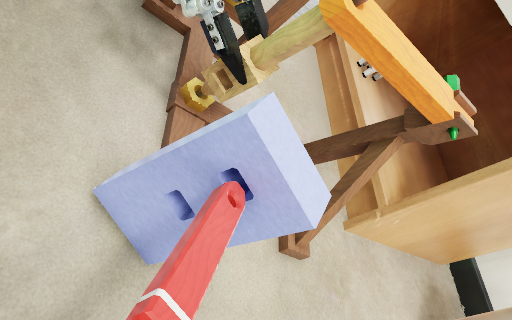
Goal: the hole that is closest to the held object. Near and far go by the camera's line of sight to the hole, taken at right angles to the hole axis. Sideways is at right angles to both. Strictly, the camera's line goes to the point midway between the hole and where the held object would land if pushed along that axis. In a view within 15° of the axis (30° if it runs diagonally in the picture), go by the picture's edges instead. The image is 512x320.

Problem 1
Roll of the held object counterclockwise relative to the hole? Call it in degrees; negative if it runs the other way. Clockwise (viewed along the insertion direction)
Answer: 6
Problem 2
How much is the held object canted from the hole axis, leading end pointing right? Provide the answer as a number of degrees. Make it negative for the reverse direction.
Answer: -6
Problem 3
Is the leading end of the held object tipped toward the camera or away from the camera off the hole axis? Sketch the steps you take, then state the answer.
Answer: If it were straight, the held object would be seen about 45° from end-on
It's seen about 31° from end-on
Its back end leans 45 - 31 = 14° toward the camera, so its leading end points away from the camera
So: Away
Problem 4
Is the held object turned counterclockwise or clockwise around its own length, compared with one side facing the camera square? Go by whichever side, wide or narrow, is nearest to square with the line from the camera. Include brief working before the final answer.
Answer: Across its leading end, its midline runs from (228, 183) to (239, 197)
Square to the camera, that would run from (226, 186) to (241, 194)
So it's rolled about 26° clockwise
So: Clockwise
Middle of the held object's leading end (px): (233, 190)
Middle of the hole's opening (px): (235, 186)
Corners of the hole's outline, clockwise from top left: (215, 174), (235, 166), (255, 198), (235, 204)
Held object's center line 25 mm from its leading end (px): (221, 212)
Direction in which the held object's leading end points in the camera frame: [0.20, -0.37, 0.91]
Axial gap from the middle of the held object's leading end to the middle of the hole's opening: 1.7 mm
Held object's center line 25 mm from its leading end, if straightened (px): (211, 215)
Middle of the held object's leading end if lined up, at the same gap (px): (234, 187)
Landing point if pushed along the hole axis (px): (235, 188)
